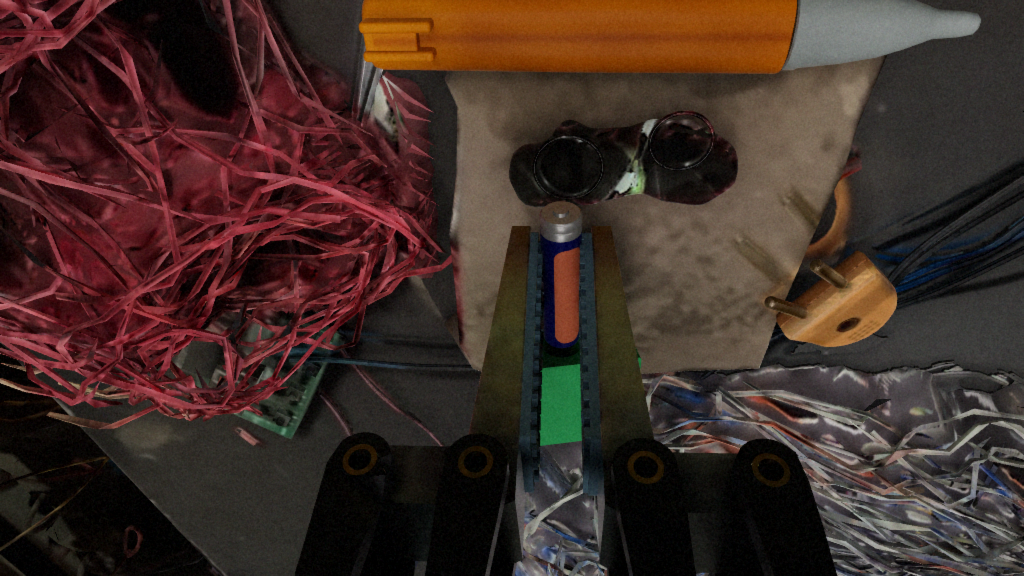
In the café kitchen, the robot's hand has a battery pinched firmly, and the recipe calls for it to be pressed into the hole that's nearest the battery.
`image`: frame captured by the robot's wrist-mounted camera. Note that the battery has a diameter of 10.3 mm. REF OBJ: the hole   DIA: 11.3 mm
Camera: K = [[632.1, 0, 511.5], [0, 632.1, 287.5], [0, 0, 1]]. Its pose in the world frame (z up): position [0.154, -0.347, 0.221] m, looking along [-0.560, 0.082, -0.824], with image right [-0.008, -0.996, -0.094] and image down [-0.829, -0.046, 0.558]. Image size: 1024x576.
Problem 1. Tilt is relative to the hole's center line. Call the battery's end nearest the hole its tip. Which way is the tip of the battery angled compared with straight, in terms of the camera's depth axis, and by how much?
Away from the camera, 9°
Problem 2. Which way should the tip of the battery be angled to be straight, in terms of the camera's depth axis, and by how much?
Toward the camera, 9°
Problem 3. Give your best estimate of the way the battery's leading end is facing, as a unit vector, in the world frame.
[-0.99, -0.04, -0.16]
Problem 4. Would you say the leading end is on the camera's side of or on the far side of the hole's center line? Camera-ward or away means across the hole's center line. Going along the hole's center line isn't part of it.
camera's side
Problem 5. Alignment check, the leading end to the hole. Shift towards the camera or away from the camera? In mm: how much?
away, 2 mm
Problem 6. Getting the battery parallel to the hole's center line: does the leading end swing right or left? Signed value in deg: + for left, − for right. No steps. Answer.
1
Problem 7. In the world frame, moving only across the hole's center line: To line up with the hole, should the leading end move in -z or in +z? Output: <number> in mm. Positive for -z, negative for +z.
2
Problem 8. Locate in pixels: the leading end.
(561, 335)
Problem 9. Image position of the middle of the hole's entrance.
(561, 344)
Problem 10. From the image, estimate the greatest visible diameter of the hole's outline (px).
38 px
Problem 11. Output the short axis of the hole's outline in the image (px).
24 px
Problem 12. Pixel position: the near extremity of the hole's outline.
(560, 357)
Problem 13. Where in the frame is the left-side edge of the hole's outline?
(541, 344)
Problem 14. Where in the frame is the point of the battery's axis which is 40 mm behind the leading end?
(560, 224)
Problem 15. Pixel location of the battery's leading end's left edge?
(543, 335)
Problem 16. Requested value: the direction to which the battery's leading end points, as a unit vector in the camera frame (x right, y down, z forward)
[0.06, 0.73, 0.68]
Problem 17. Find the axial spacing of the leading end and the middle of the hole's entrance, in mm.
5 mm
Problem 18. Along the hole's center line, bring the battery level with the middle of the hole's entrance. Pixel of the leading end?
(561, 349)
